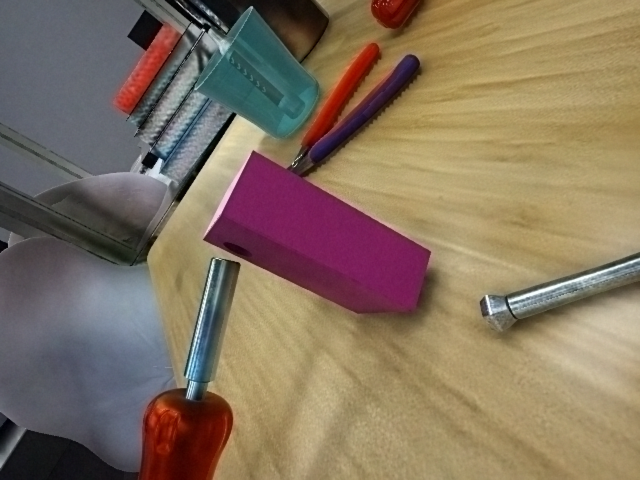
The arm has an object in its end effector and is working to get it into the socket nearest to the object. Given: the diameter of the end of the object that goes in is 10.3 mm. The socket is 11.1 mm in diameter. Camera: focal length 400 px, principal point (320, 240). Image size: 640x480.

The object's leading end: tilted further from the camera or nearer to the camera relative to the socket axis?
nearer
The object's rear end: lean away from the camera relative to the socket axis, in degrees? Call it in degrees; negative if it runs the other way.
9.8
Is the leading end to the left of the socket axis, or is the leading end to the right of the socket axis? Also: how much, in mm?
2 mm left
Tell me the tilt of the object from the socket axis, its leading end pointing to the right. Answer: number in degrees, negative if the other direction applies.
-12.2
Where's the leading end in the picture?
(226, 260)
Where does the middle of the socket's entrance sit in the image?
(237, 249)
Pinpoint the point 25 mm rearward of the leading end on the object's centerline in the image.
(209, 332)
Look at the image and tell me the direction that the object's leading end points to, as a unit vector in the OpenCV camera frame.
[0.19, -0.97, 0.13]
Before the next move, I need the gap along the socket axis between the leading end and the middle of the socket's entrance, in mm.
5
